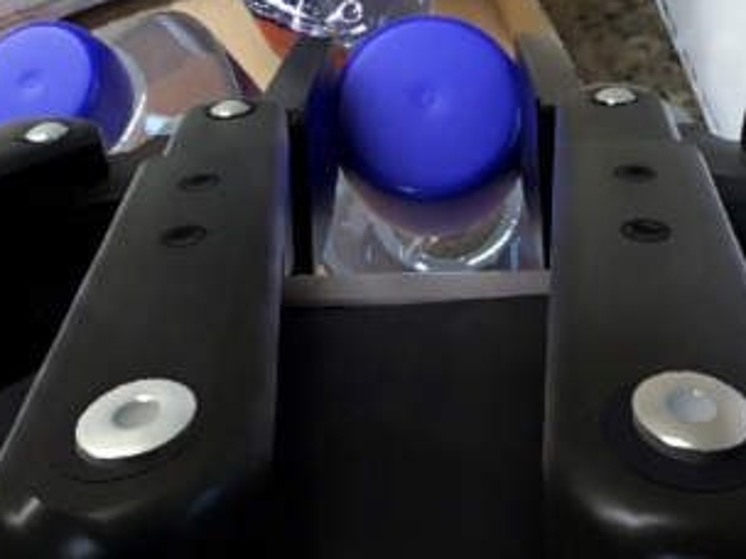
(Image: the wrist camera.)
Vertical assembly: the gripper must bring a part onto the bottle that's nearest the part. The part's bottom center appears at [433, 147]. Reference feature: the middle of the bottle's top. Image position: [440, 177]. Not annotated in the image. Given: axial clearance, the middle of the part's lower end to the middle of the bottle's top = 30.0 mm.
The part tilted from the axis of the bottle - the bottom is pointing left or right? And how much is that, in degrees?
1 deg left
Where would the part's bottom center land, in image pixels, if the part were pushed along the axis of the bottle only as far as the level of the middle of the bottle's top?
[440, 177]
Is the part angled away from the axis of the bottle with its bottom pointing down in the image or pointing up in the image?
down
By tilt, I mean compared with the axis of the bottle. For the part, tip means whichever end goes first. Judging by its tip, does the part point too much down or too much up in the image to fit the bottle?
down
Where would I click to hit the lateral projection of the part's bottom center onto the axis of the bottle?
[433, 146]
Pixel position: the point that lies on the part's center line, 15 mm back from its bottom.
[429, 115]
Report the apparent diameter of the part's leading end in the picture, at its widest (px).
176
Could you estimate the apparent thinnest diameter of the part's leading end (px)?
174
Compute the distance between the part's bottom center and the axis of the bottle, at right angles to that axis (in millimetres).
0
